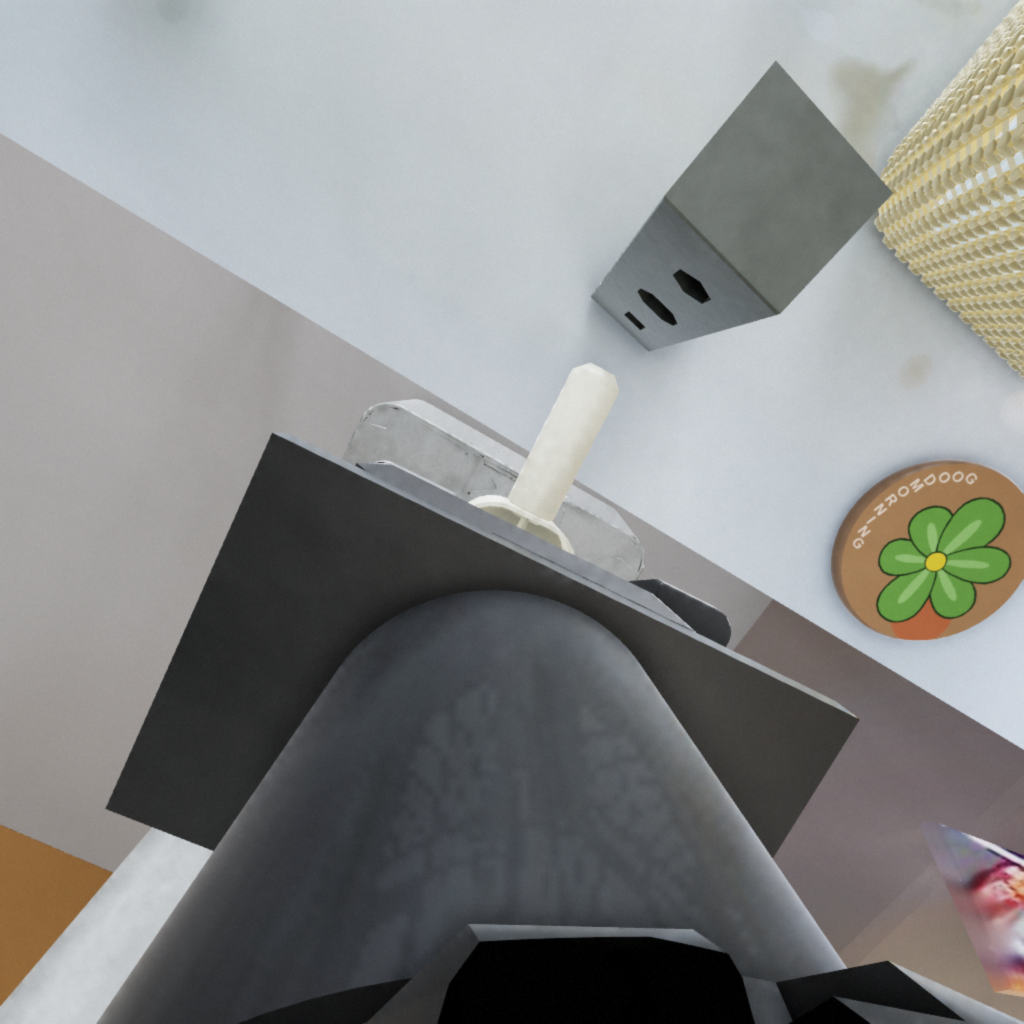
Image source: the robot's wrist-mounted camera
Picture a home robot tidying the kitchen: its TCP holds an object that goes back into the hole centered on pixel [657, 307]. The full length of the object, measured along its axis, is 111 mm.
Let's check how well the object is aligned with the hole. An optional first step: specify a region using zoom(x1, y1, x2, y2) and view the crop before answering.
zoom(380, 180, 810, 610)
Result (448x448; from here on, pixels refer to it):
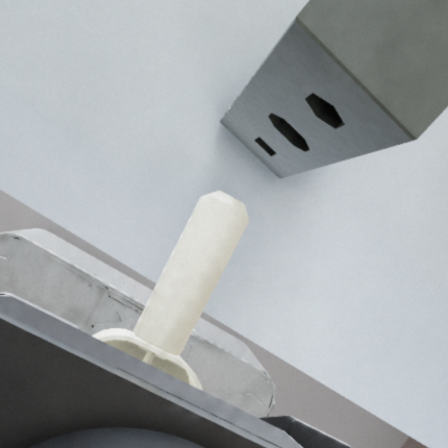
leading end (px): (230, 198)
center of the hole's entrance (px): (288, 132)
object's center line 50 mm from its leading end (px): (159, 336)
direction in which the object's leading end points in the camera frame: [0.45, -0.89, -0.10]
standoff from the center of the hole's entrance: 31 mm
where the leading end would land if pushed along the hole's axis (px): (298, 119)
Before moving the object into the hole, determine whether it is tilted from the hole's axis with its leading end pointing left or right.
left
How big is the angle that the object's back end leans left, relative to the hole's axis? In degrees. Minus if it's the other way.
-14
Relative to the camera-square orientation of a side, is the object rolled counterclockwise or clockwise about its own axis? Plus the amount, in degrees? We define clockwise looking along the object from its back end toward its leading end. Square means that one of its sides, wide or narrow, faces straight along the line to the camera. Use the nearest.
clockwise, 8 degrees
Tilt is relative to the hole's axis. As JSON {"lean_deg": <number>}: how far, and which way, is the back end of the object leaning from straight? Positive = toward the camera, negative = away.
{"lean_deg": 6}
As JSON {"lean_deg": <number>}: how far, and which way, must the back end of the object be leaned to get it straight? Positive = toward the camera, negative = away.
{"lean_deg": -6}
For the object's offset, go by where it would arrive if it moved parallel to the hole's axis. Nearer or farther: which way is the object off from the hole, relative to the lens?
Nearer
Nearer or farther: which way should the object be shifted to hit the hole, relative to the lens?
Farther
